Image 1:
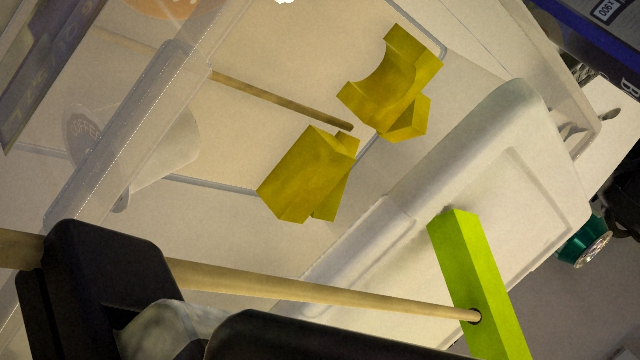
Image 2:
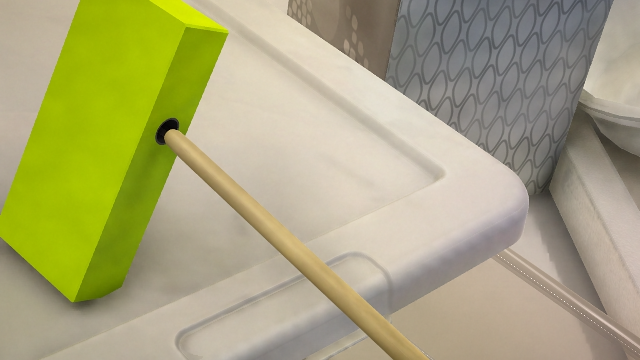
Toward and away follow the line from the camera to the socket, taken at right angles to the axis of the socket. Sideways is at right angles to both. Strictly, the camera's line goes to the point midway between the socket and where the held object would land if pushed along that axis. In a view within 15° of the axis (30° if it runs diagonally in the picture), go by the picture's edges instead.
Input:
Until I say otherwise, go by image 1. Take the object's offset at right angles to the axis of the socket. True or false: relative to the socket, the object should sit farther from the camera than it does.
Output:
True

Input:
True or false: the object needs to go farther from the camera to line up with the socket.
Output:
True

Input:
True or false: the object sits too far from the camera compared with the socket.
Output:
False

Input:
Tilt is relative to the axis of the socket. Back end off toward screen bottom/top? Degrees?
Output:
Toward screen top, 6°
